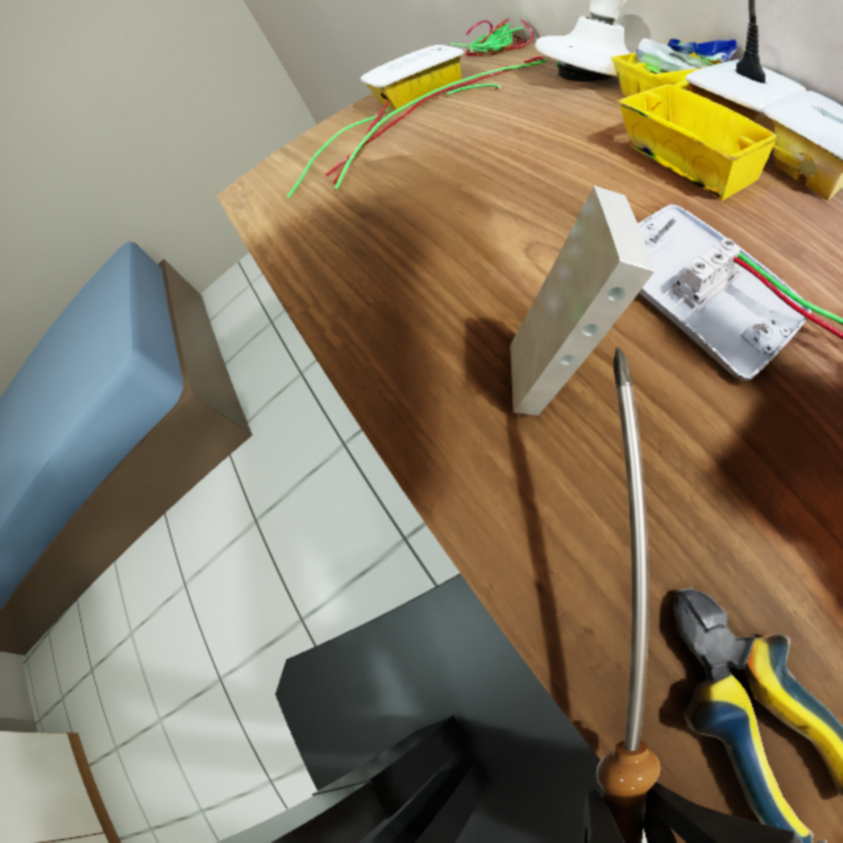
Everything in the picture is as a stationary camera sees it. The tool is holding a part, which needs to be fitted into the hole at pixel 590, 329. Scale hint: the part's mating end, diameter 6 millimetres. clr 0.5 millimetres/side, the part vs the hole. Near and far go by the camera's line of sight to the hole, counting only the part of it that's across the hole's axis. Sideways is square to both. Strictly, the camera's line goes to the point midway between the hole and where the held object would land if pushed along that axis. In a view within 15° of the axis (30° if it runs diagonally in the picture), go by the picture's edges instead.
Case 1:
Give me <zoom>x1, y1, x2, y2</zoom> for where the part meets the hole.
<zoom>550, 290, 700, 440</zoom>
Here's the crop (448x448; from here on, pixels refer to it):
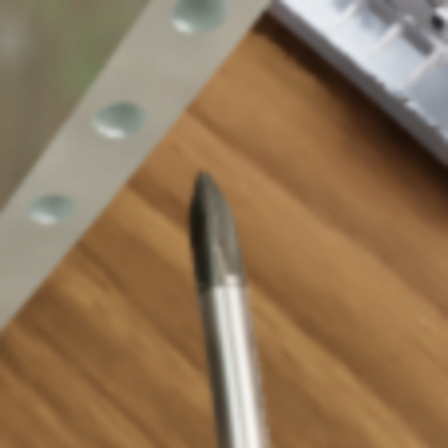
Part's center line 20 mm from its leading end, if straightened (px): [230, 320]
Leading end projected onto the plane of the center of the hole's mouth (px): [187, 104]
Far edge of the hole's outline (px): [124, 135]
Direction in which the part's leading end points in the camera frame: [-0.03, -0.98, 0.22]

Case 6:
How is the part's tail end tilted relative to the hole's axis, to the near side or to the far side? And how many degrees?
Far side, 13°

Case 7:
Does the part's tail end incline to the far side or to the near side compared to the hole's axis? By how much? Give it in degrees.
Far side, 13°

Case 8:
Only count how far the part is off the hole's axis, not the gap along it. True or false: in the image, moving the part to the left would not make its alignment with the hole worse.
True

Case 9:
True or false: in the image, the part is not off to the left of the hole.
True
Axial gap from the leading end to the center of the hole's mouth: 10.2 mm
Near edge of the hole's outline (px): [116, 103]
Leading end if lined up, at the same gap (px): [132, 187]
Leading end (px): [202, 172]
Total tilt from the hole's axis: 13°
